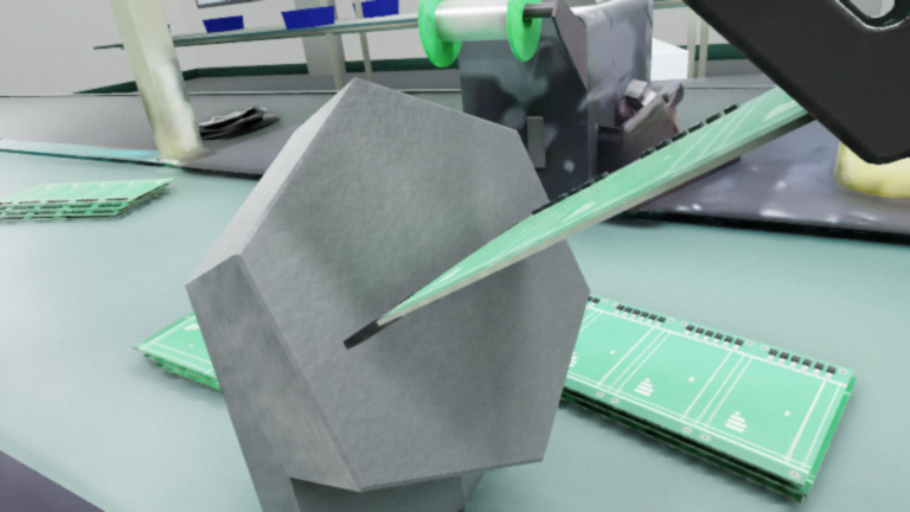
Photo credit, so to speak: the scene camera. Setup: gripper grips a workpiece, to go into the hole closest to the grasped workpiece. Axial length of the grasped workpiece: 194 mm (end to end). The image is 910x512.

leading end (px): (468, 260)
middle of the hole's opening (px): (454, 276)
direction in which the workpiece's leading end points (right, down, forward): [-0.68, 0.36, 0.64]
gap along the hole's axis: 9.5 mm
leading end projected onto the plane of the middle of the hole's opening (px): (447, 266)
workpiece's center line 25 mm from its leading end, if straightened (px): (531, 240)
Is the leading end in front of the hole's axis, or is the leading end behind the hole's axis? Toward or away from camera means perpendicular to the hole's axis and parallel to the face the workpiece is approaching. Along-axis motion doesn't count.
in front
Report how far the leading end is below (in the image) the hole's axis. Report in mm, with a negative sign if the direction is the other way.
-3.5
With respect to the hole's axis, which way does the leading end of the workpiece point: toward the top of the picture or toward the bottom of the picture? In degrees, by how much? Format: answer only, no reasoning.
8 deg down
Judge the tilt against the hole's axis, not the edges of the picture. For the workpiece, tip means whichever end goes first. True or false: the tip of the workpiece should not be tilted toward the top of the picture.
False
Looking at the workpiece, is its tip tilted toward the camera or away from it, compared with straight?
toward
